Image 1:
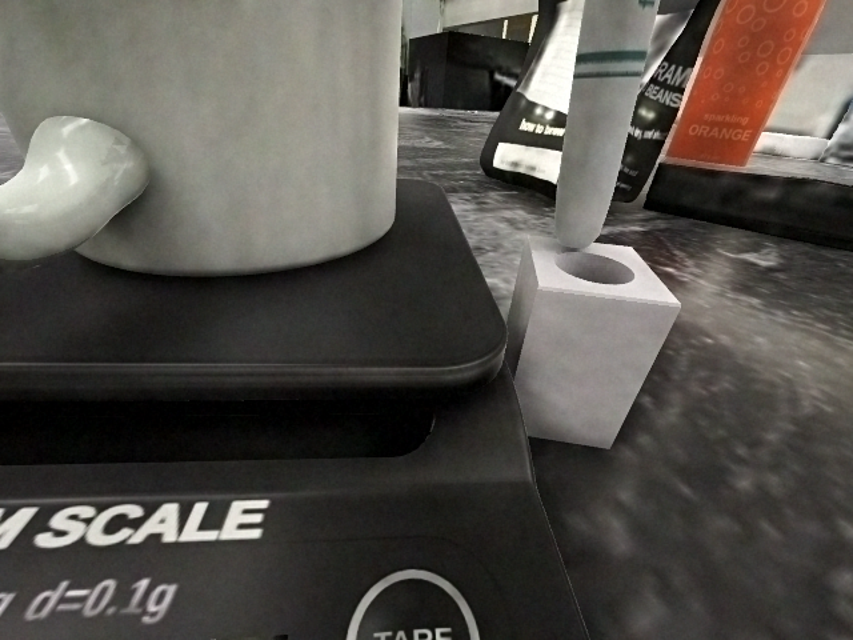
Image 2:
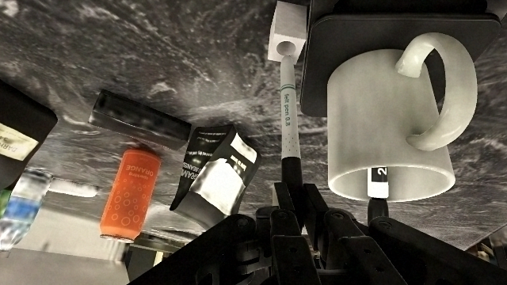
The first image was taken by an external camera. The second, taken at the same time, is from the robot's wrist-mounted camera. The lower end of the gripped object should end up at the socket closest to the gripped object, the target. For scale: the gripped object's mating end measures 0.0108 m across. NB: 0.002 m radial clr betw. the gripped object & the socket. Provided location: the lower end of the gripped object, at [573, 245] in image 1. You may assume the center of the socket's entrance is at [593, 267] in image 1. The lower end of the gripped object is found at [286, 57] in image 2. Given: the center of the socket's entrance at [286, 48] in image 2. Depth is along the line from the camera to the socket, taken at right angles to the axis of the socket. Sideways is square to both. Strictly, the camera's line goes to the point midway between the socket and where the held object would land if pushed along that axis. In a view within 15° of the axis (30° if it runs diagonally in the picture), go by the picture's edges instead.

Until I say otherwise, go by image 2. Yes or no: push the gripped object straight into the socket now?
No. Swing the gripped object's rear end 5.0 deg left, pivoting on its leading end. Move the gripped object 8.3 mm closer to the camera. Then slide it straight in.
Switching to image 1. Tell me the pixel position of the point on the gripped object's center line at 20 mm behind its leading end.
[593, 141]
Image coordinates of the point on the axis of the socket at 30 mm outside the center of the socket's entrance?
[654, 85]
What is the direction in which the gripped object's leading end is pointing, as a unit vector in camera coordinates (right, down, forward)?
[0.02, 0.85, 0.52]
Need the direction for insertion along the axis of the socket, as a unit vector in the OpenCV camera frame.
[-0.07, 0.84, 0.54]
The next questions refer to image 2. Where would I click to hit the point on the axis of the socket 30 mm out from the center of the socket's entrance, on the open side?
[284, 79]
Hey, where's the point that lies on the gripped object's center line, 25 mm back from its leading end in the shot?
[287, 83]
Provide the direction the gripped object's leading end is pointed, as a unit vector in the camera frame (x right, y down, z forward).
[0.02, -0.90, 0.44]
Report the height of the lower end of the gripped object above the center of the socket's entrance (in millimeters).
1.0
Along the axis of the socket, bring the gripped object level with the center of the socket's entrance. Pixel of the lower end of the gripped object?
[286, 56]
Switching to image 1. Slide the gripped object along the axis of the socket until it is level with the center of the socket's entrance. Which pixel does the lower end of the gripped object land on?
[572, 250]
